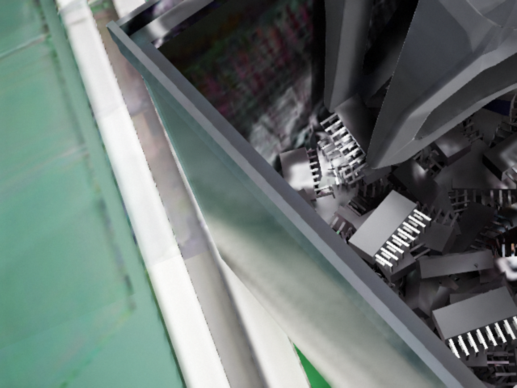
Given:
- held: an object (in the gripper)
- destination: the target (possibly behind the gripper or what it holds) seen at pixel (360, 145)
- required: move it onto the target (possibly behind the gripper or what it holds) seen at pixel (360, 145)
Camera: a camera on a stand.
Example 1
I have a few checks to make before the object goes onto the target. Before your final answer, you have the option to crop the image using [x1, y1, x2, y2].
[300, 70, 420, 190]
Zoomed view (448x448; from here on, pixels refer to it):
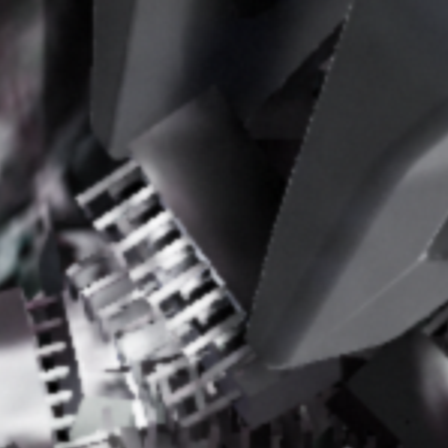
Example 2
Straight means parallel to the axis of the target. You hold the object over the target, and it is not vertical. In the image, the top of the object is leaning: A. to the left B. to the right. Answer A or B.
A
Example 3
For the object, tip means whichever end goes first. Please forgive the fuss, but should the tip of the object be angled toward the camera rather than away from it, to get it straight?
Yes
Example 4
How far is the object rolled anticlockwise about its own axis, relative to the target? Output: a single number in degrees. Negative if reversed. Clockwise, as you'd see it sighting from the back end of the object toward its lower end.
0.4
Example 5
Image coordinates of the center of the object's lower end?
(219, 253)
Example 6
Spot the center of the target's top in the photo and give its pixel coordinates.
(224, 282)
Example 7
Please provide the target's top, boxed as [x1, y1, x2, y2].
[112, 171, 341, 398]
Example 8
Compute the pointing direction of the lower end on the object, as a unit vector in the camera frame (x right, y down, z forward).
[0.21, 0.22, 0.95]
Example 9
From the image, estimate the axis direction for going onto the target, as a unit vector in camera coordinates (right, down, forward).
[0.16, 0.52, 0.84]
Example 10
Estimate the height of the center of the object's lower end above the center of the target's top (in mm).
4.1 mm
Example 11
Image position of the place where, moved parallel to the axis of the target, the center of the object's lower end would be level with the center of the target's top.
(222, 282)
